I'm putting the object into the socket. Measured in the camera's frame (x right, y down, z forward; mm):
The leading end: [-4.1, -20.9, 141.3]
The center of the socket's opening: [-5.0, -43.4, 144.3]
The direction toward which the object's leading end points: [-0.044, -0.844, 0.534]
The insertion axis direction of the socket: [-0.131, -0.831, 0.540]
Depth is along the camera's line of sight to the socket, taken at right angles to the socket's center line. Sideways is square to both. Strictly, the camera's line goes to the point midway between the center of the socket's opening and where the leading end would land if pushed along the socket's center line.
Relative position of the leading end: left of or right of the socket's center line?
Left
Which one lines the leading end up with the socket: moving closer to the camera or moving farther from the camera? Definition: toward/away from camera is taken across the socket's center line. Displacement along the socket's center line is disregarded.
Closer
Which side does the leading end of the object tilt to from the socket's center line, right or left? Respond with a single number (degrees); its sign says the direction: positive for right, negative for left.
5
